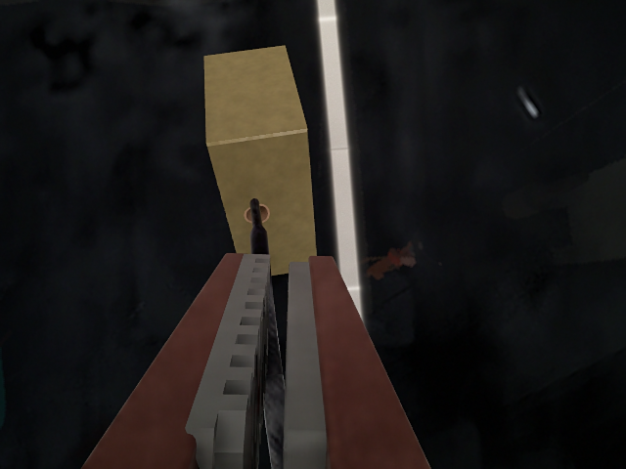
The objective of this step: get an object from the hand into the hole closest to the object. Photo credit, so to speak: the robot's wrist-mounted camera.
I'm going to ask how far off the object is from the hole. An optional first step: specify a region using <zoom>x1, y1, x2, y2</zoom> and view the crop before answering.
<zoom>190, 140, 320, 270</zoom>
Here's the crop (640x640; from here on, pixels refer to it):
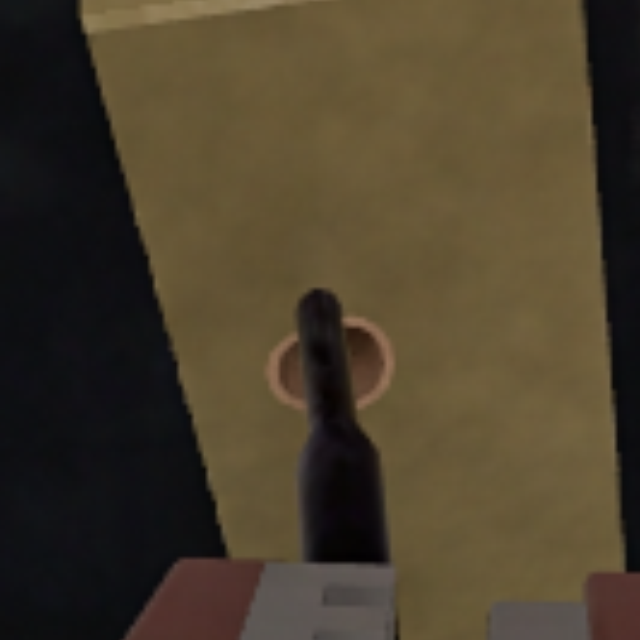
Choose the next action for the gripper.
Swing the object's rear end 2 degrees to the far side, pivoting on its leading end. Move the object 6 mm to the far side. Then slide it straight in.
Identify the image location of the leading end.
(318, 310)
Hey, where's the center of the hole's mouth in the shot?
(333, 365)
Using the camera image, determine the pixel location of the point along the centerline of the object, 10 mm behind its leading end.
(339, 468)
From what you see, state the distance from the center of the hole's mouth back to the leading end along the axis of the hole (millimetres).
3 mm
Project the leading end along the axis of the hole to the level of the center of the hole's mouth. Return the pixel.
(313, 271)
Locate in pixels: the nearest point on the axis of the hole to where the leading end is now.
(338, 403)
